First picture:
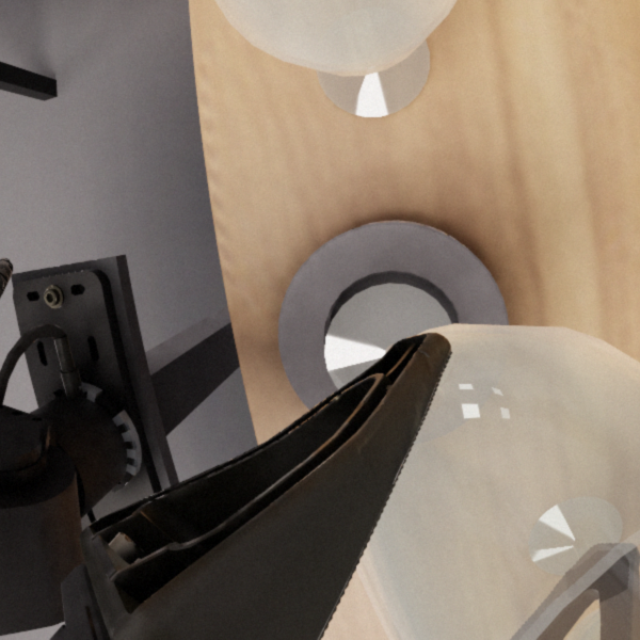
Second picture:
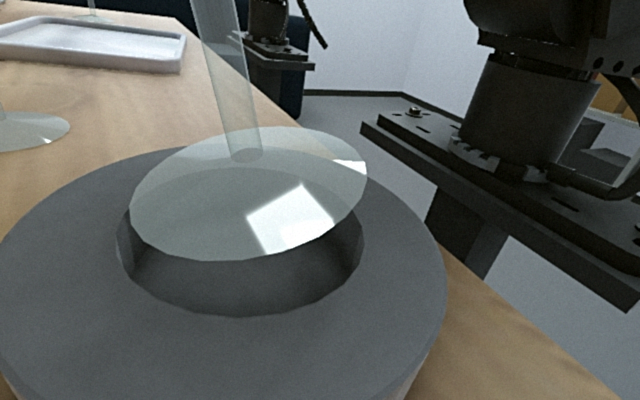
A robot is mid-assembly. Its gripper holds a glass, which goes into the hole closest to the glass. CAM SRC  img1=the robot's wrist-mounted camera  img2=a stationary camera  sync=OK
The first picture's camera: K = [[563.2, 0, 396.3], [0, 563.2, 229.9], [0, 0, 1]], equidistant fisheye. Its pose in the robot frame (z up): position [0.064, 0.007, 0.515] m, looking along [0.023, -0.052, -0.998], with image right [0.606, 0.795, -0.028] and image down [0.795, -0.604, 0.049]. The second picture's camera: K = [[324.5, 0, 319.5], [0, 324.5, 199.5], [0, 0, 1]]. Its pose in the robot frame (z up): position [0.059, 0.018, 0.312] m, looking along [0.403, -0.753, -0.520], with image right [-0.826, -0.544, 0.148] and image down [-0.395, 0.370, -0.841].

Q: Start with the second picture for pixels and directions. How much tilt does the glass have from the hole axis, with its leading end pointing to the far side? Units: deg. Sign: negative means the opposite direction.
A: 3.7
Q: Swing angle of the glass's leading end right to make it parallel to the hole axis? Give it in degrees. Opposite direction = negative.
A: -12.9
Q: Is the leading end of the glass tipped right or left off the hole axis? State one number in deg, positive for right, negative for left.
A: 12.9
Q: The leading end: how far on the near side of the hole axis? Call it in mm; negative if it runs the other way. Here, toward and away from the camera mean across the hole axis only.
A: -1
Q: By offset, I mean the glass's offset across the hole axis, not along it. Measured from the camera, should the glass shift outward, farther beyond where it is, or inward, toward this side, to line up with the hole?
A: Inward
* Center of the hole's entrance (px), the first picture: [392, 339]
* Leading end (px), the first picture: [391, 349]
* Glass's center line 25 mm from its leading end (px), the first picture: [403, 363]
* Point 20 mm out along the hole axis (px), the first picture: [391, 350]
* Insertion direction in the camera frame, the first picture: [0.03, -0.05, 1.00]
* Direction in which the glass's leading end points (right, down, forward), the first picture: [-0.20, -0.03, 0.98]
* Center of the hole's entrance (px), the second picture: [250, 220]
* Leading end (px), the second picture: [252, 175]
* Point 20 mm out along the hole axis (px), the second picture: [253, 155]
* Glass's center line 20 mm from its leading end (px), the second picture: [235, 100]
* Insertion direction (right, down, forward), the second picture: [-0.15, 0.84, 0.52]
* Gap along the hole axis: 14 mm
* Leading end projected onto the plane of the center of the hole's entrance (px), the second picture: [250, 218]
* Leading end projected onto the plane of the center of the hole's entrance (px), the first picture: [392, 341]
